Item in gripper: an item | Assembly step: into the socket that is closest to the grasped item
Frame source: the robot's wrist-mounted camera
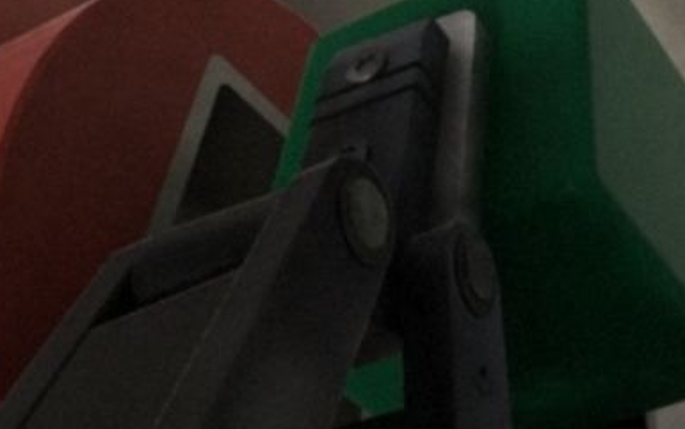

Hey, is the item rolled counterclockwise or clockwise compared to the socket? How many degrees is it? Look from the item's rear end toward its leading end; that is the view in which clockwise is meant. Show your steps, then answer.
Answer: Across its leading end, its midline runs from (346, 404) to (391, 124)
Matched to the socket, that would run from (347, 406) to (390, 122)
So it's rolled about 1° clockwise
Final answer: clockwise, 1 deg
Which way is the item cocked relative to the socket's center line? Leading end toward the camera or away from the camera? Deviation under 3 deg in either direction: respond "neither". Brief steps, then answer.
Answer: Leading end at (371, 246)
50 mm back along its center line: (658, 137)
If it were straight, that would be at (657, 134)
The difference has a component of 0.5 px away from the camera
At about 1.88 px/mm, that's 0.5 / 1.88 = 0.3 mm
Its rear end leans asin(0.3 / 50) = 0° that way
Final answer: neither
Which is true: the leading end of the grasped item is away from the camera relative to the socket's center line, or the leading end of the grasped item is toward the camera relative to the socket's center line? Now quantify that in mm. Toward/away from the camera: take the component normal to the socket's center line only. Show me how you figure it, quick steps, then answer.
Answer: Leading end at (371, 246), socket at (282, 283)
Gap along the axis ≈ 21.3 mm
Pushed straight in, it lands at (262, 288)
Its miss has a component of 20.1 px toward the camera
Scale that way ≈ 3.96 px/mm
Offset = 20.1 / 3.96 = 5.1 mm
Final answer: toward, 5.1 mm
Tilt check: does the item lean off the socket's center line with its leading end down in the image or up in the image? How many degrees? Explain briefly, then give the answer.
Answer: Leading end at (371, 246)
50 mm back along its center line: (658, 137)
If it were straight, that would be at (657, 134)
The difference has a component of 2.9 px down in the image
At about 7.16 px/mm, that's 2.9 / 7.16 = 0.4 mm
Its rear end leans asin(0.4 / 50) = 0° that way
Final answer: 0 deg
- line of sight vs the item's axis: 58 deg
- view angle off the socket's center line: 53 deg
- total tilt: 1 deg
